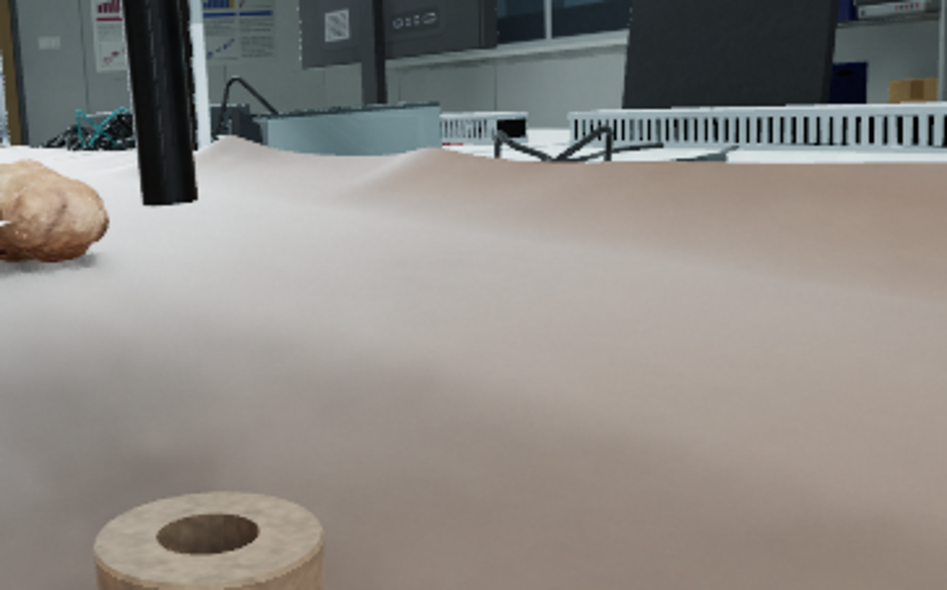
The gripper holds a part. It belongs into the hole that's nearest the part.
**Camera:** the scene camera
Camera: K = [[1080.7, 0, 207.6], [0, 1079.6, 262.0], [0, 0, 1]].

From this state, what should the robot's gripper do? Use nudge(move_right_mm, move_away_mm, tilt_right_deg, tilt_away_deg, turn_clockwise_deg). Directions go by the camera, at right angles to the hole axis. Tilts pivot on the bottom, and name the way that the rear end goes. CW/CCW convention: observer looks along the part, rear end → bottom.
nudge(1.4, -0.9, 2, 1, 0)
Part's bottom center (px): (170, 202)
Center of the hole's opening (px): (207, 533)
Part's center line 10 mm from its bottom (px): (160, 104)
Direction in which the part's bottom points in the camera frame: [0.10, 0.98, 0.17]
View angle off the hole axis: 67°
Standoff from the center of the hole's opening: 35 mm
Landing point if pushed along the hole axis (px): (194, 531)
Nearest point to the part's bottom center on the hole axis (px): (184, 202)
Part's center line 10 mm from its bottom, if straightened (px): (163, 103)
